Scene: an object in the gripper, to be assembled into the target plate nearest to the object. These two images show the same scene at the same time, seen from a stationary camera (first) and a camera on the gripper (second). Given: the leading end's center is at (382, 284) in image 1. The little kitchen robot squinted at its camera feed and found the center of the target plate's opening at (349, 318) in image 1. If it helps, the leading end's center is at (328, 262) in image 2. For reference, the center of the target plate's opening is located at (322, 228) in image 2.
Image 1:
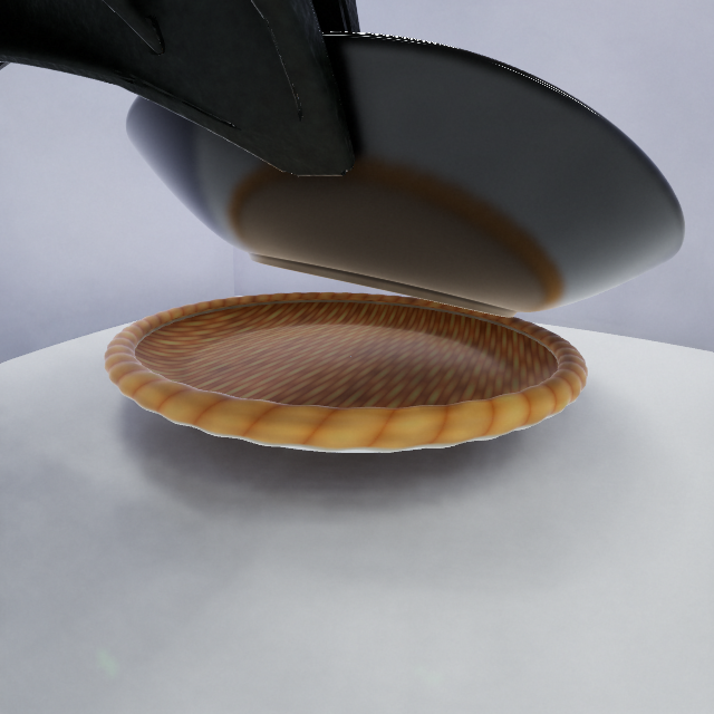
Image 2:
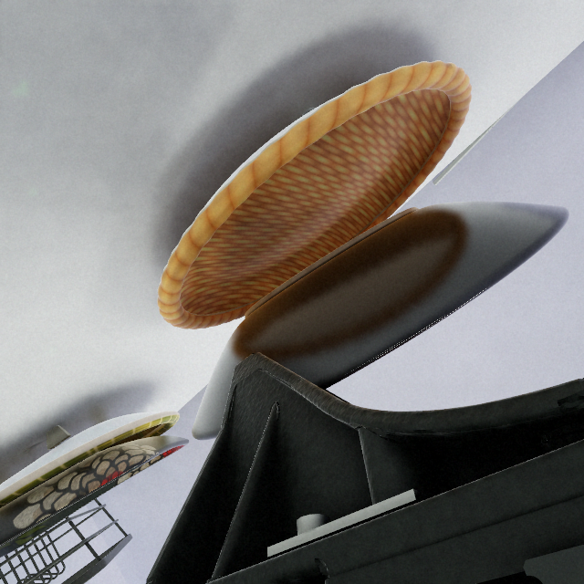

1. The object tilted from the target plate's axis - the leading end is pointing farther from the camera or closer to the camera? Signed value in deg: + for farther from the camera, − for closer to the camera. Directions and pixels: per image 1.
-3
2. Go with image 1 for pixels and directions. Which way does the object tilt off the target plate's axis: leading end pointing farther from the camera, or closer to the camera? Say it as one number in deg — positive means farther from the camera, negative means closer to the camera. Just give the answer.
-3
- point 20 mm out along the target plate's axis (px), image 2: (346, 259)
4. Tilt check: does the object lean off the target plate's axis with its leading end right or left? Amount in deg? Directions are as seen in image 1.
left, 9°
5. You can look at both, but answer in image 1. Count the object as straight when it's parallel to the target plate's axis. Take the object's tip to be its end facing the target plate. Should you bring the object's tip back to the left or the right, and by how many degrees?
The right, 9°
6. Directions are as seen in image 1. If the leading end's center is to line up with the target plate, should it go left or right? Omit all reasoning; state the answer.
left
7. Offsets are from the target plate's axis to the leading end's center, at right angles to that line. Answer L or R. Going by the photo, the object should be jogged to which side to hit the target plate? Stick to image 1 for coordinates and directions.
L
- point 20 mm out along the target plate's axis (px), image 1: (351, 268)
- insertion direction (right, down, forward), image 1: [-0.04, 0.96, 0.29]
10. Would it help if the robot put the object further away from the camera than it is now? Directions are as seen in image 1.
No
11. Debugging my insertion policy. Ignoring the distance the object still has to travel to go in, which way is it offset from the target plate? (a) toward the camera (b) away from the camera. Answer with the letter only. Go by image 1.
b
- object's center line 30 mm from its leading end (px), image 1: (398, 211)
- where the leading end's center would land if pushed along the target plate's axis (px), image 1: (380, 319)
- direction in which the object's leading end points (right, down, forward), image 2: [-0.53, -0.85, 0.05]
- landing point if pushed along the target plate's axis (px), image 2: (312, 242)
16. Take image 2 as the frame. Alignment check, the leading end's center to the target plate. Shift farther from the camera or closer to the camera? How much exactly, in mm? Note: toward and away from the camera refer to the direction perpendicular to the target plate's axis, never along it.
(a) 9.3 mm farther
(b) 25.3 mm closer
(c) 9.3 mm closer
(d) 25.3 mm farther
c
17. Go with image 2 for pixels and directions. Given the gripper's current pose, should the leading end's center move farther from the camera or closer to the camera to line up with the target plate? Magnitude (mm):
closer, 9.3 mm
